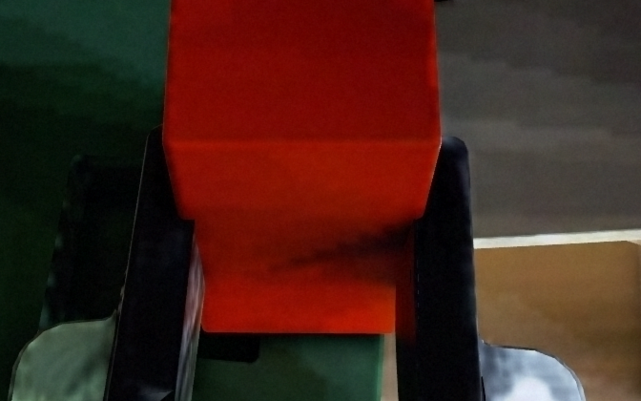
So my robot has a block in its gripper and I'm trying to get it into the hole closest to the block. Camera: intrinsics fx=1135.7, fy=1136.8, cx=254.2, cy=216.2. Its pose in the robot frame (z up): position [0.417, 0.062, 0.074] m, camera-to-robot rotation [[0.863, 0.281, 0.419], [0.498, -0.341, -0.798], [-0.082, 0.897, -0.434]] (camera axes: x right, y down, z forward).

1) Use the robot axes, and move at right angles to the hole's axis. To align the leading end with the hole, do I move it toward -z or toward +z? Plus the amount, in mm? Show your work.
Move to the right ≈ -21.5 mm, along [0.83, 0.52, -0.21]
Move further from the camera ≈ 3.7 mm, along [-0.18, -0.11, -0.98]
z: -21.5 × -0.21 + 3.7 × -0.98 = 0.9 mm
=> 0.9 mm +z
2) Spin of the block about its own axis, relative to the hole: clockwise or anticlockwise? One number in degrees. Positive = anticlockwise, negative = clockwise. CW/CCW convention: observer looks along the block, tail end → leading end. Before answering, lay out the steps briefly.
Across its leading end, its midline runs from (205, 247) to (392, 248)
Matched to the hole, that would run from (206, 240) to (392, 254)
So it's rolled about 5° anticlockwise
=> 5
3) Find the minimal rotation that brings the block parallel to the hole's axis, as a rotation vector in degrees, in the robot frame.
[-1, -1, 0]
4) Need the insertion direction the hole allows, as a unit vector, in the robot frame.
[0.53, -0.85, 0.00]
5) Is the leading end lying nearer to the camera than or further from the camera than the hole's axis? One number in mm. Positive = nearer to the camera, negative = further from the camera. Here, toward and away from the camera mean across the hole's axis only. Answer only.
3.7
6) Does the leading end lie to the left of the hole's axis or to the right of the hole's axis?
Right
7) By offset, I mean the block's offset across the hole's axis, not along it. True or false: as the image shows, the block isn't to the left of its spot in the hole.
True
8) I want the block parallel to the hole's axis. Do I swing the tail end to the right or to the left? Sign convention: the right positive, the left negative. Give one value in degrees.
0
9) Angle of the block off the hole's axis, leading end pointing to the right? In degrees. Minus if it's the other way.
0
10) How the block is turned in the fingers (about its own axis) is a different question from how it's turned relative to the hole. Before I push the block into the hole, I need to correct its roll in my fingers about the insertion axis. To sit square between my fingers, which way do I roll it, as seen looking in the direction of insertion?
Clockwise
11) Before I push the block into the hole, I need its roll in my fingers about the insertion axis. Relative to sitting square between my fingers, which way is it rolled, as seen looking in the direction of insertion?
Counterclockwise
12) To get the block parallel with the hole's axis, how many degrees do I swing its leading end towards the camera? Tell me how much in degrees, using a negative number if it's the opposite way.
1
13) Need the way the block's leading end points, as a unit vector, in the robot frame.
[0.52, -0.85, -0.02]
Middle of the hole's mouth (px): (160, 252)
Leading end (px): (298, 247)
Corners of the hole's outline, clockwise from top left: (72, 152), (278, 166), (258, 363), (35, 344)
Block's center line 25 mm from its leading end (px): (299, 174)
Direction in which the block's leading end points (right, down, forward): [0.03, 0.42, 0.91]
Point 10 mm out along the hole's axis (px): (153, 225)
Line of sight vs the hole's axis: 25°
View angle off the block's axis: 23°
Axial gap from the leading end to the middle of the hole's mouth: 3.0 mm
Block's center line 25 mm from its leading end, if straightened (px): (298, 171)
